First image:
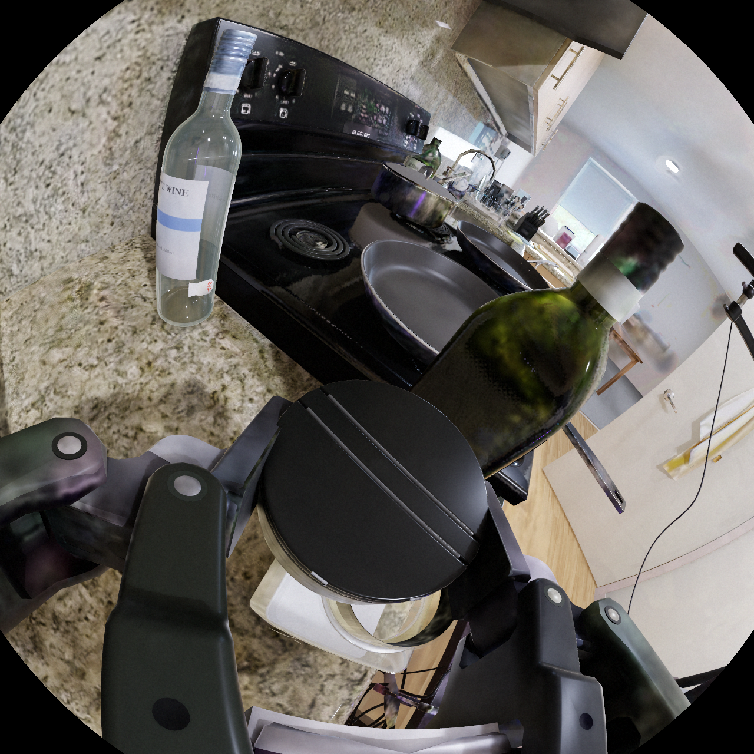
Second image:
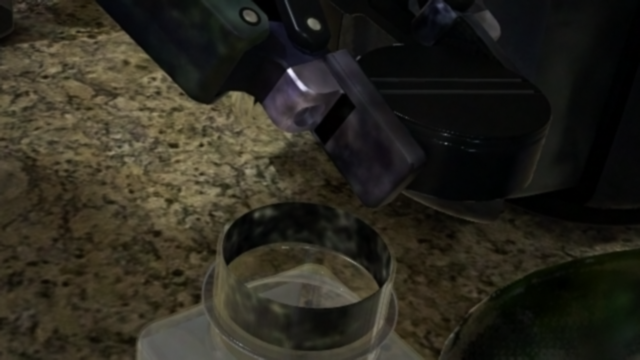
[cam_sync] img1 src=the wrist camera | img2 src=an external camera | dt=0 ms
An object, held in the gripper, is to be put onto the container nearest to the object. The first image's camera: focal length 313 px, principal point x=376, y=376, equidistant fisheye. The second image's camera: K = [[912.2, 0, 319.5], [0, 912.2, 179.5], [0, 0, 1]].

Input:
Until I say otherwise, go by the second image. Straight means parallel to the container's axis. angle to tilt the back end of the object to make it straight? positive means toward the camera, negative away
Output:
+2.3°
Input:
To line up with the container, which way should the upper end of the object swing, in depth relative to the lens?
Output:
Toward the lens
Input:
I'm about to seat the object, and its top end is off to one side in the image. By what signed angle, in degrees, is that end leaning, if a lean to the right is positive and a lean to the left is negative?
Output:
2.3°
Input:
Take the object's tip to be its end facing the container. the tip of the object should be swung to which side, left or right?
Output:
right
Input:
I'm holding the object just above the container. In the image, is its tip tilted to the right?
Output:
No
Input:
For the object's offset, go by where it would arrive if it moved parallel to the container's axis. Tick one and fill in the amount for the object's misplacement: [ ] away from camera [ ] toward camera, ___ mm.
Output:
Away from camera, 21.6 mm
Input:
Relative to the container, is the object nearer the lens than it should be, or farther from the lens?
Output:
Farther
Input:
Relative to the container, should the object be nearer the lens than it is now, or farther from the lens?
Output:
Nearer
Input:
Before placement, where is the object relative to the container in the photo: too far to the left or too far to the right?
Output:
It's too far to the right.
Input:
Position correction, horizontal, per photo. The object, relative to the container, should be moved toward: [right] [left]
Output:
Left
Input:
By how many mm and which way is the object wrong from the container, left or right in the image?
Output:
30.4 mm right
